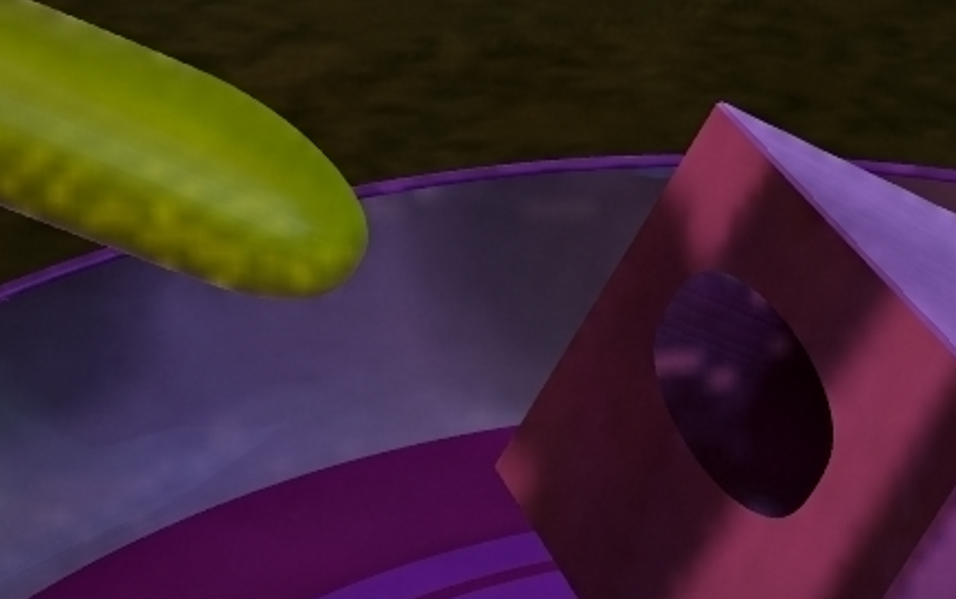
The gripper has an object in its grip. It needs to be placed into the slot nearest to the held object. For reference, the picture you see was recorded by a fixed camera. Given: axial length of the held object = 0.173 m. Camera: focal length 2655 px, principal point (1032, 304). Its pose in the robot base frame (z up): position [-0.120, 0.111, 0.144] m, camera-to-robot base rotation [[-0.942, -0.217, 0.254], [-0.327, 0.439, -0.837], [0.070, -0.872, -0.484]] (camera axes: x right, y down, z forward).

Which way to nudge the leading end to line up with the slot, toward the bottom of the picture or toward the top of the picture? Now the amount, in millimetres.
Down, 0.4 mm
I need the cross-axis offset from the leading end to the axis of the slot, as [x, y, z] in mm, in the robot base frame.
[-6.0, 4.1, 1.6]
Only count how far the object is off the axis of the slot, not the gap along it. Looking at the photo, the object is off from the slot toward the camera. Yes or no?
No
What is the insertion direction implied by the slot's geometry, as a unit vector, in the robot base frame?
[-0.57, -0.62, -0.54]
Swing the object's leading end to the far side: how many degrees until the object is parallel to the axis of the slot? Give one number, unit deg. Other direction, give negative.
-0.5
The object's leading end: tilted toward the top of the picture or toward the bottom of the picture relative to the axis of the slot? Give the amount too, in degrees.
Up, 0.3°
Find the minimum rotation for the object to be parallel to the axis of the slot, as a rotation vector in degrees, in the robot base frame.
[0, 0, 0]
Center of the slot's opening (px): (739, 389)
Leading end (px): (351, 230)
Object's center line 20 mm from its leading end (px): (55, 114)
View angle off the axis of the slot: 55.7°
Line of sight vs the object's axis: 64.0°
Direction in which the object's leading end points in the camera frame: [0.70, 0.32, 0.64]
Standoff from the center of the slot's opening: 26.8 mm
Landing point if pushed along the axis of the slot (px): (684, 362)
